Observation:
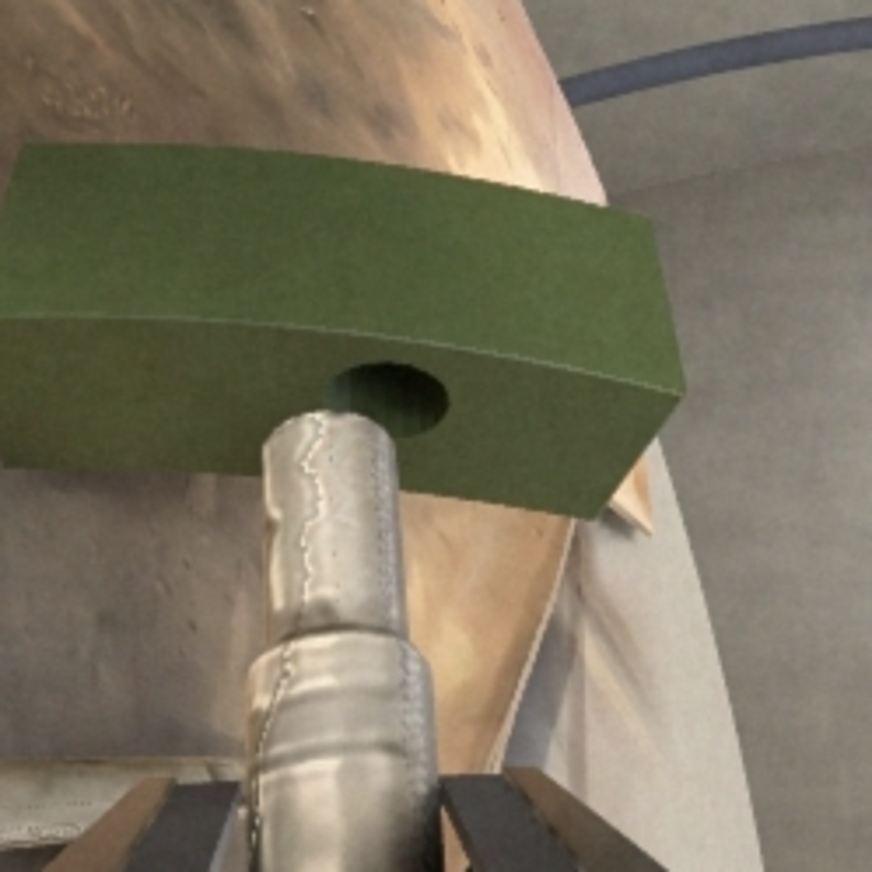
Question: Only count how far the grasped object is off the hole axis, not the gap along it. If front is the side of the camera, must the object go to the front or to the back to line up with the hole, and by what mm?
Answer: To the back, 9.8 mm.
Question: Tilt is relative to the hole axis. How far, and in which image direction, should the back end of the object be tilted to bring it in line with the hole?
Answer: 3.6° to the left
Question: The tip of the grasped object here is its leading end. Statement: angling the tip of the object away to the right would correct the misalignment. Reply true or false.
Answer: true
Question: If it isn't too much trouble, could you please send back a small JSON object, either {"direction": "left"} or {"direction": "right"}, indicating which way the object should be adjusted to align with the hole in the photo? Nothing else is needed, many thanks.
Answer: {"direction": "right"}
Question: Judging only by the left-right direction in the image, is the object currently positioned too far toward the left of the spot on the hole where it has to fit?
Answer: Yes
